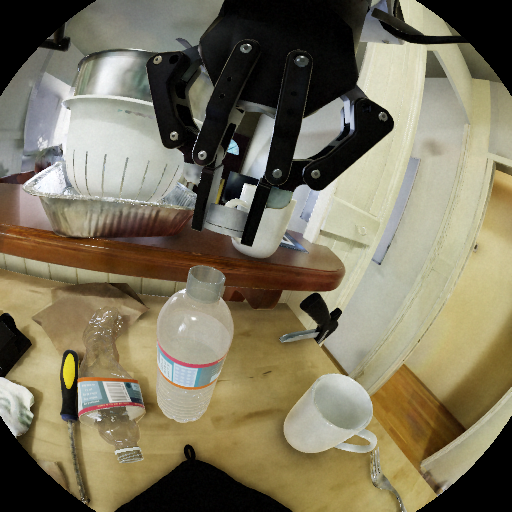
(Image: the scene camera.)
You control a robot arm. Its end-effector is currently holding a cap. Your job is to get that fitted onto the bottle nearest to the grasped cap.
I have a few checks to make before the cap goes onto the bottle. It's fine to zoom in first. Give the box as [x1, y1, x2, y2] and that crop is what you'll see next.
[170, 190, 300, 320]
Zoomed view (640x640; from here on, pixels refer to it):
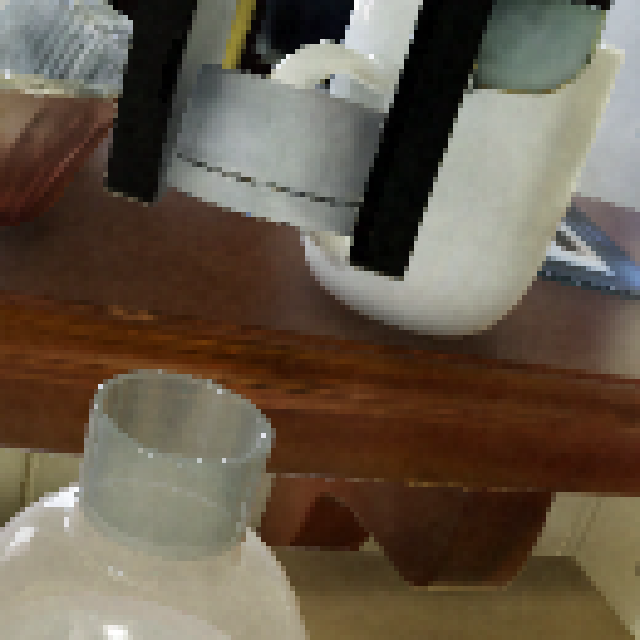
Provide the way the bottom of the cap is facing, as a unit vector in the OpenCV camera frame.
[-0.28, 0.94, 0.18]
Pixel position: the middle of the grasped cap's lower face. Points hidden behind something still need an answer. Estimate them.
(267,207)
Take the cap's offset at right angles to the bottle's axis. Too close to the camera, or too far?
Too close.
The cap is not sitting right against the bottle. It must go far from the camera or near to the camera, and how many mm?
Far from the camera, by 4 mm.
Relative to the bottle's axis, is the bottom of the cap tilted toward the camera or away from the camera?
toward
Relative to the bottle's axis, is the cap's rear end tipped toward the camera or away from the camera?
away
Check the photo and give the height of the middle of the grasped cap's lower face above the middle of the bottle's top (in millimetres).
33 mm
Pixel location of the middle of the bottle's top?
(184,414)
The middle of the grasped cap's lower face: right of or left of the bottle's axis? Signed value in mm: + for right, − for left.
+4
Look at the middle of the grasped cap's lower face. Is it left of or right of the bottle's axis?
right
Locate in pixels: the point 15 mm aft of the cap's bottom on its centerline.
(299,90)
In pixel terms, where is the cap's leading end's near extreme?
(264,220)
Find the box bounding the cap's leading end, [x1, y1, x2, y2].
[163, 178, 369, 238]
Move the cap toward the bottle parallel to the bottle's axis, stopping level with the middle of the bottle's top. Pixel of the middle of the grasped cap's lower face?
(205,435)
